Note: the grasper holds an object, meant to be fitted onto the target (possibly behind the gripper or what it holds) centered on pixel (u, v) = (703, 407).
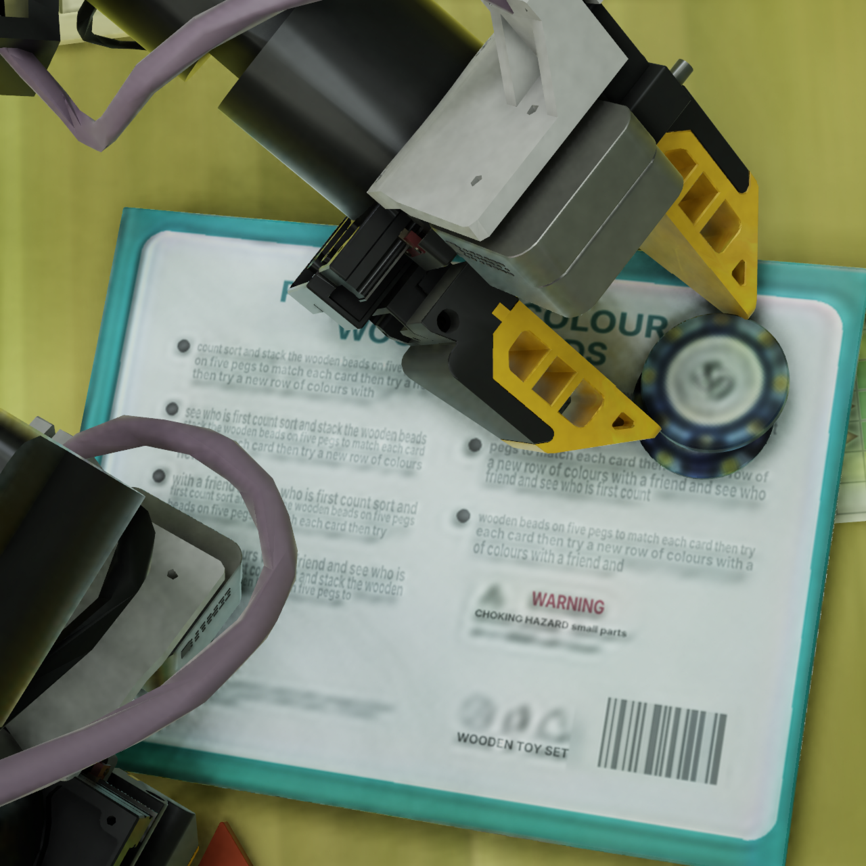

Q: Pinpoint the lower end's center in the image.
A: [715, 384]
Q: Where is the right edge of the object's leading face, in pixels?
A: [790, 378]
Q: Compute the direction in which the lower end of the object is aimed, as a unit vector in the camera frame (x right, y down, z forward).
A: [0.28, 0.35, 0.89]
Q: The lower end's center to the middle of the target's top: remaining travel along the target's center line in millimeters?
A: Hard to tell from nearly end-on: probably 0 to 33 mm. A look from the side would settle it.
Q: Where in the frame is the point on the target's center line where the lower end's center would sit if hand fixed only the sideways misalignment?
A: [702, 397]
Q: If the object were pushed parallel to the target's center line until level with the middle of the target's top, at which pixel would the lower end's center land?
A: [715, 394]
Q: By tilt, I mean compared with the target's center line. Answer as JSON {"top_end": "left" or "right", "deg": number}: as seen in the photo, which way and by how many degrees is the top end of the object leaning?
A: {"top_end": "left", "deg": 8}
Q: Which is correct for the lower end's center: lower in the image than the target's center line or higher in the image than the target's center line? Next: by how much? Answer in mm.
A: Higher, 3.6 mm
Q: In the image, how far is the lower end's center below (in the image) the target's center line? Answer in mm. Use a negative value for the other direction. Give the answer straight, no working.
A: -3.6
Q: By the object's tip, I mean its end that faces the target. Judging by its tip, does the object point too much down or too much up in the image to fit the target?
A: down
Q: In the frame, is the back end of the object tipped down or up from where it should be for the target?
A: up
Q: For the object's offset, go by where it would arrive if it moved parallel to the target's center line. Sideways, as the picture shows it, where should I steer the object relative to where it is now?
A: Further left
